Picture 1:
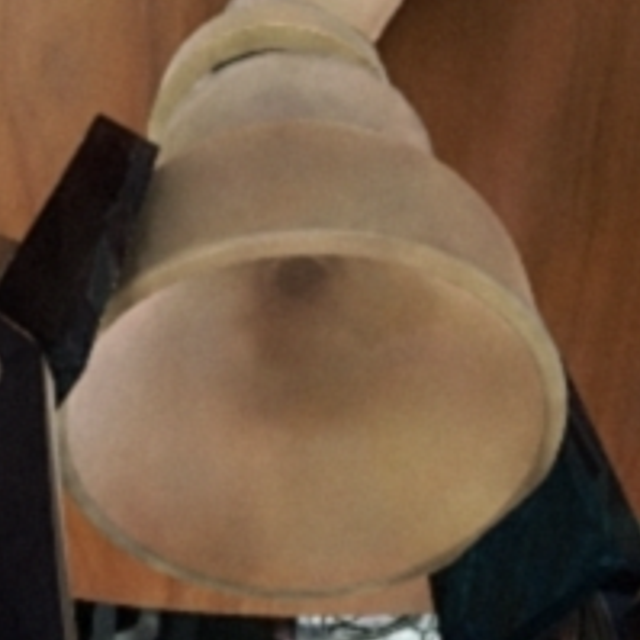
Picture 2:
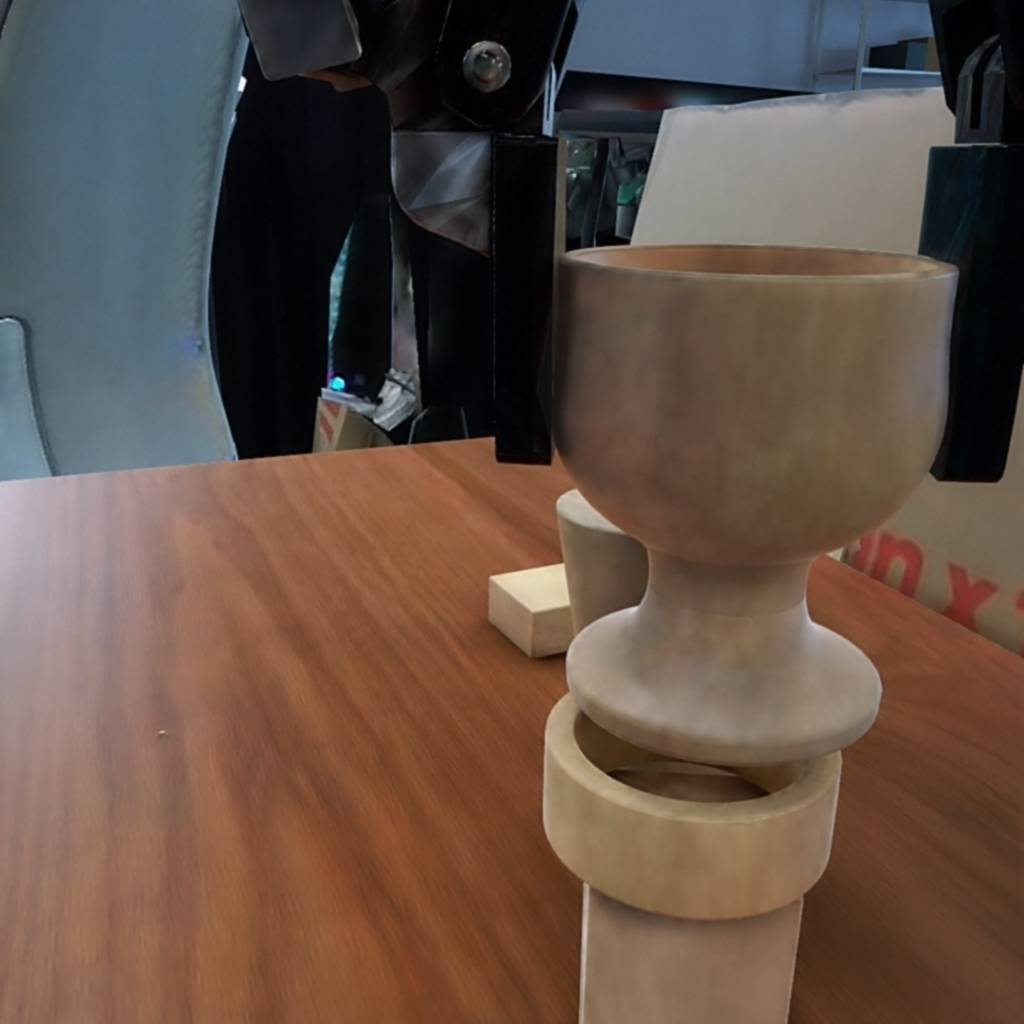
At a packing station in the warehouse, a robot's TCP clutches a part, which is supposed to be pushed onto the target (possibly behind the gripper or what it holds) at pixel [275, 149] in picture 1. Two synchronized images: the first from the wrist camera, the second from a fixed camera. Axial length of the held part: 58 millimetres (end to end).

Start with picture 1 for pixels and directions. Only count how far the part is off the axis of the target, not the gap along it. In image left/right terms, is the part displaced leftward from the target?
No

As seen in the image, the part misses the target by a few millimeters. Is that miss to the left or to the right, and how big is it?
To the right, 3 mm

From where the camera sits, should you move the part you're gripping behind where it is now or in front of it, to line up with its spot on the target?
In front

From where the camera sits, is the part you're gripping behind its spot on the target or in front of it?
Behind

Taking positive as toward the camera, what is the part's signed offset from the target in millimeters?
-2 mm
